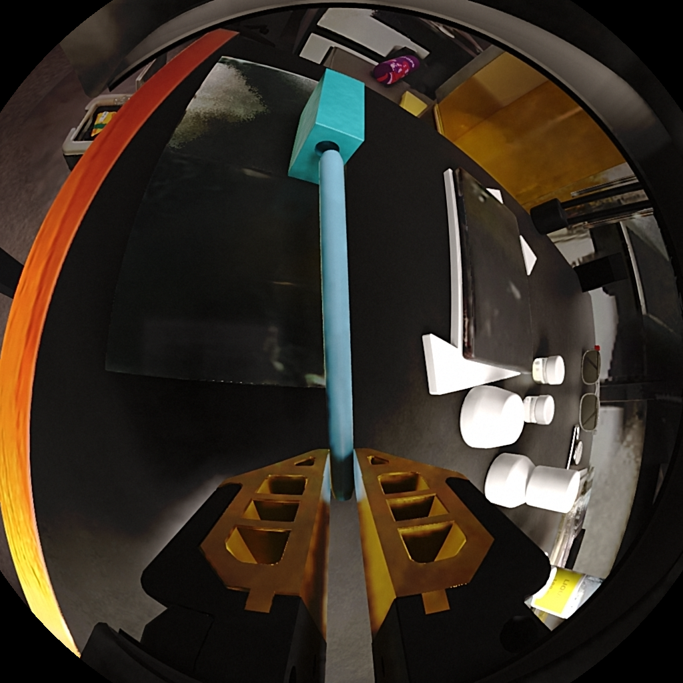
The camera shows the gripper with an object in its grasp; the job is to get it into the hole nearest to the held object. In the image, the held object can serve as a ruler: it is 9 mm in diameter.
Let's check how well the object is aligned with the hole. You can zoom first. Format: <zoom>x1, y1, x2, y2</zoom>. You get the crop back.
<zoom>240, 50, 400, 210</zoom>
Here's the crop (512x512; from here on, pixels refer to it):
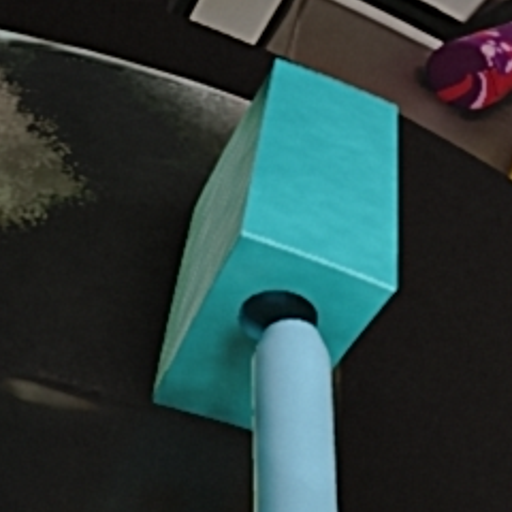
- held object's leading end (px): (290, 337)
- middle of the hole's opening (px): (278, 317)
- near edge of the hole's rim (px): (281, 289)
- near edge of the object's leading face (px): (293, 317)
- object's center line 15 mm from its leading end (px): (293, 434)
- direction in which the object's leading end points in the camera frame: [-0.04, -1.00, 0.05]
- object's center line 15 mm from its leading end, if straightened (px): (281, 426)
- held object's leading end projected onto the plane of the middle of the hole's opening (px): (295, 287)

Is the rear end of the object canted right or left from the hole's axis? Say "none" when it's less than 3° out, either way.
right

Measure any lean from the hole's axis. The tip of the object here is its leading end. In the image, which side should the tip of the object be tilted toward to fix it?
Right

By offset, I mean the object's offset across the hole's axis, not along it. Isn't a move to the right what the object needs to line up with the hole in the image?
No

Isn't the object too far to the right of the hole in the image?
Yes

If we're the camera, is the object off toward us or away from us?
toward us

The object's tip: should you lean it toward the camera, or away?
away

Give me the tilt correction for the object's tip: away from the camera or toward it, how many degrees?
Away from the camera, 5°
